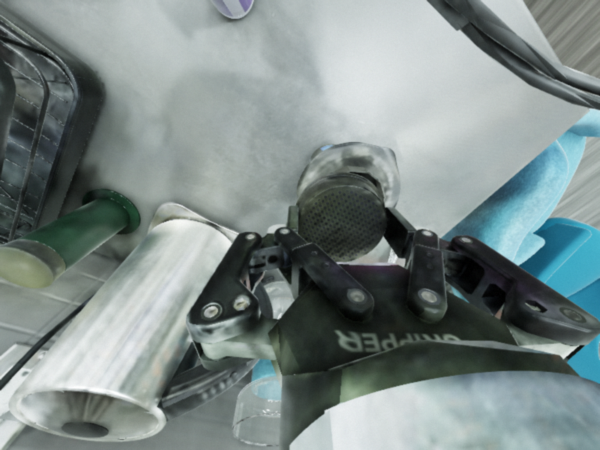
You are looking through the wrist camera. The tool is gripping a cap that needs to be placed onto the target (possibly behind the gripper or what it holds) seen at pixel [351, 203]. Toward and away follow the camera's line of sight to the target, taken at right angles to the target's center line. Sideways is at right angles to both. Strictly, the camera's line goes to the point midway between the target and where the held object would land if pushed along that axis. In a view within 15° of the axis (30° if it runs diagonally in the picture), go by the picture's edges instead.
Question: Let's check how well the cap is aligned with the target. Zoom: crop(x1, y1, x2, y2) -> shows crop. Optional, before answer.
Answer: crop(220, 120, 420, 320)
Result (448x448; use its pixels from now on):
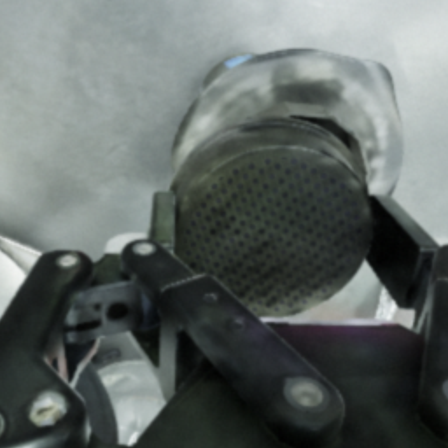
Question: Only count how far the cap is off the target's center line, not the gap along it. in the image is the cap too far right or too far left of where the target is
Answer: too far left
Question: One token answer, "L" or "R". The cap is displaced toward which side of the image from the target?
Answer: L
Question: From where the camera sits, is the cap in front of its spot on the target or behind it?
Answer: in front
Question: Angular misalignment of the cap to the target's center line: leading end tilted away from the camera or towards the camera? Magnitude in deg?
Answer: 1° away
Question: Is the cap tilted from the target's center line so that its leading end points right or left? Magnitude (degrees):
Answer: 1° right
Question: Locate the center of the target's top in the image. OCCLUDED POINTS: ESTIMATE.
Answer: x=294, y=185
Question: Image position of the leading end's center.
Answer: x=263, y=216
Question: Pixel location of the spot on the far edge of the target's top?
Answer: x=321, y=241
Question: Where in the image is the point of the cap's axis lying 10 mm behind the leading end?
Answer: x=268, y=229
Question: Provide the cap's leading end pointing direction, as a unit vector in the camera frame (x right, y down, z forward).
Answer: [-0.01, -0.50, 0.87]
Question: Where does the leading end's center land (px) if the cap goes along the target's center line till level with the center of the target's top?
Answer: x=251, y=185
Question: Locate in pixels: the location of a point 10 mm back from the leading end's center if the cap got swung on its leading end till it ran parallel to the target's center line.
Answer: x=269, y=229
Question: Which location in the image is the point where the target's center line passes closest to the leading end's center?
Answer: x=313, y=216
